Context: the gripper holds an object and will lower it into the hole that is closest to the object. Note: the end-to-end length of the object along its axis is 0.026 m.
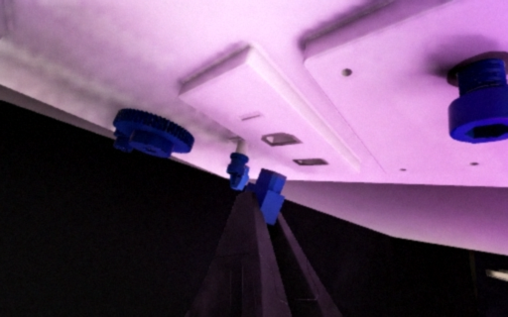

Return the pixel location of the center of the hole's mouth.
(279, 139)
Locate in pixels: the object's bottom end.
(272, 172)
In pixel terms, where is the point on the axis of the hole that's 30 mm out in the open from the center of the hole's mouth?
(268, 189)
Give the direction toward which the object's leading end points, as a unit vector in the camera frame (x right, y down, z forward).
[0.39, -0.92, 0.11]
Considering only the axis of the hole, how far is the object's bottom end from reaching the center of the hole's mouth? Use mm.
19 mm
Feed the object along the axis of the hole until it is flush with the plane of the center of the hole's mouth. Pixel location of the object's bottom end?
(279, 140)
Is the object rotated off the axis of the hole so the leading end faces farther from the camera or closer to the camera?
Closer
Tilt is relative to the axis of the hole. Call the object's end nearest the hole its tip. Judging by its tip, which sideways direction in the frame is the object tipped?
Right
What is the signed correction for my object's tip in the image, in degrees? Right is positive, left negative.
-10°
